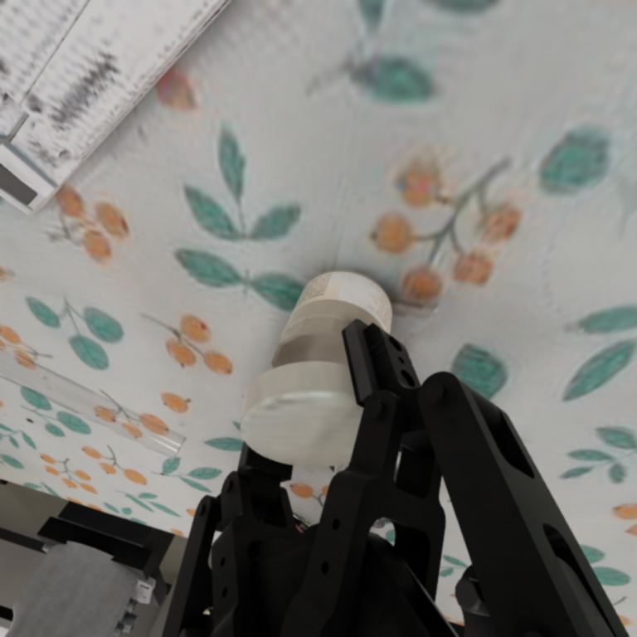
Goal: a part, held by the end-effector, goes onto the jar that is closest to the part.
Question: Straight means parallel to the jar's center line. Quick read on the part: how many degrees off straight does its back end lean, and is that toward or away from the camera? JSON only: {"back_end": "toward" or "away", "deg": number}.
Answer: {"back_end": "away", "deg": 4}
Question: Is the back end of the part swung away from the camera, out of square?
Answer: Yes
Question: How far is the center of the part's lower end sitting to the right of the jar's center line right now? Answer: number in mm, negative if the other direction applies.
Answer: -0.5
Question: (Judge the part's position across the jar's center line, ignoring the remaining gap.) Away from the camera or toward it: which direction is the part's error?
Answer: Toward the camera.
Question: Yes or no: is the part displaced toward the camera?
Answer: Yes
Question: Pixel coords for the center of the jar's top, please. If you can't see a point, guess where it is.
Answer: (325, 375)
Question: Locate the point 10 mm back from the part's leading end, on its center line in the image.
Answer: (315, 428)
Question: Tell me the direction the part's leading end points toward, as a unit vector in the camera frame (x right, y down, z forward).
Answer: [0.00, -0.70, 0.71]
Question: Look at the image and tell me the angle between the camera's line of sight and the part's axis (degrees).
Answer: 58°
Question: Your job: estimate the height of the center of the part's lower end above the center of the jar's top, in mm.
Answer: 18.2 mm
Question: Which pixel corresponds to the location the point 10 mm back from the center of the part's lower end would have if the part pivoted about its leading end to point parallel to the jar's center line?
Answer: (309, 426)
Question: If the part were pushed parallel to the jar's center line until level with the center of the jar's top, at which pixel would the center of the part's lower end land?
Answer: (325, 371)
